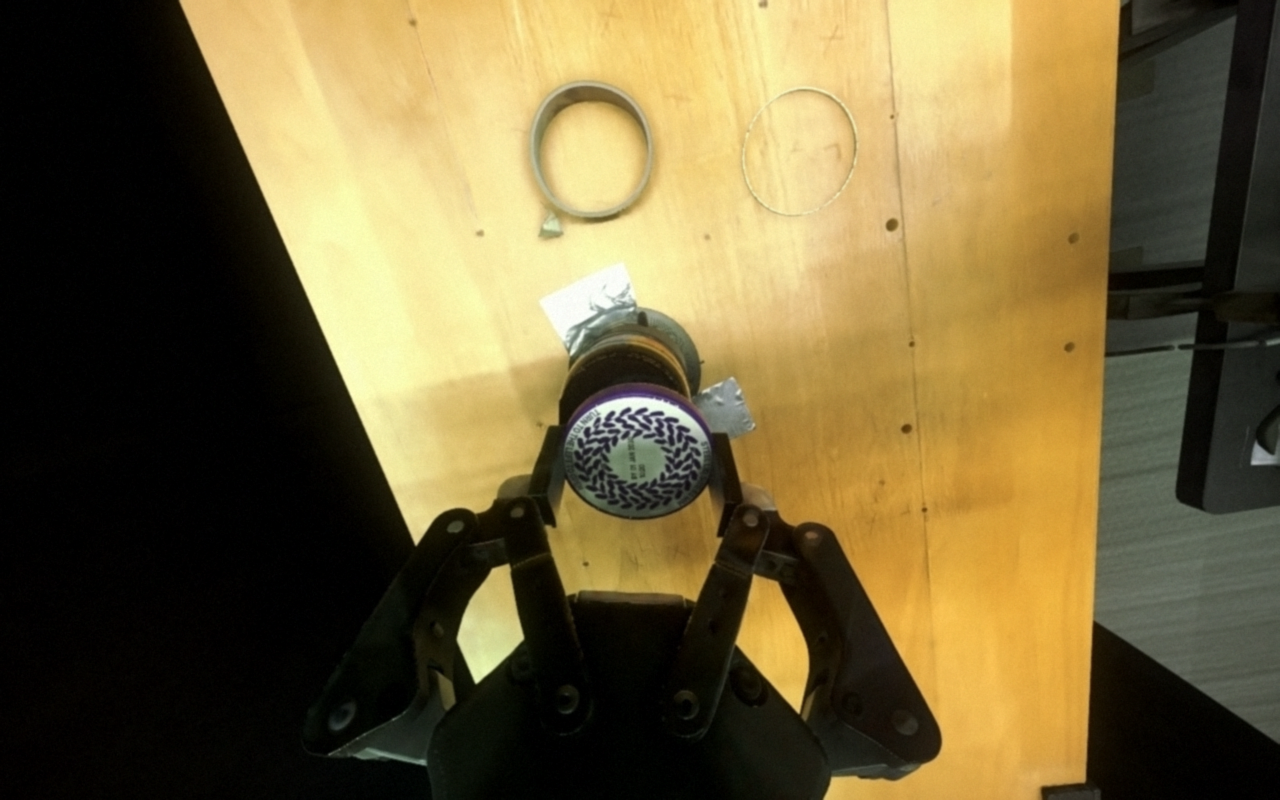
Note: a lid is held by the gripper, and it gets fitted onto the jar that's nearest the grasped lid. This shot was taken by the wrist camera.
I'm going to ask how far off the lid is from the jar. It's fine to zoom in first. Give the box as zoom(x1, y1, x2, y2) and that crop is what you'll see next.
zoom(500, 250, 760, 510)
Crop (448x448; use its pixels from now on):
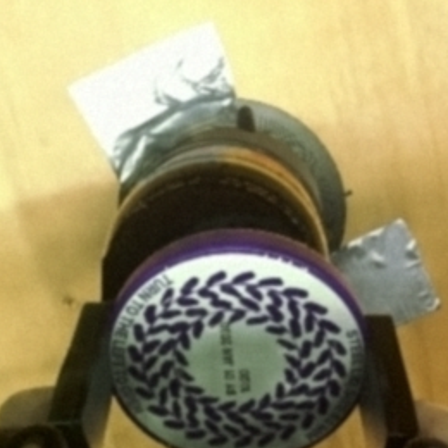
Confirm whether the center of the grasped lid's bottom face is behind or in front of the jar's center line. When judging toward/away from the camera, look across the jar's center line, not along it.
behind
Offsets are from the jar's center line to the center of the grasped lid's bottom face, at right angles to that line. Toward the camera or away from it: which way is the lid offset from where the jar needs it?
Away
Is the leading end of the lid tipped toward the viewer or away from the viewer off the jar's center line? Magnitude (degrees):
13° toward
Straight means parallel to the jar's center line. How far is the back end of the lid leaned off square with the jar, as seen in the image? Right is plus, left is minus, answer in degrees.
2°
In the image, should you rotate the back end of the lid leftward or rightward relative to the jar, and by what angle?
Leftward, 2°
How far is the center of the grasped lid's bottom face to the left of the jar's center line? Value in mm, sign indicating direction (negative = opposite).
-9
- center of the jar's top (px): x=208, y=297
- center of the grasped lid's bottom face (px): x=237, y=343
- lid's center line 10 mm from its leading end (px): x=236, y=366
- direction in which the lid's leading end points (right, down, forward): [0.02, -0.45, 0.89]
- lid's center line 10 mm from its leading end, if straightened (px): x=236, y=358
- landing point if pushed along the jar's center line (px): x=238, y=333
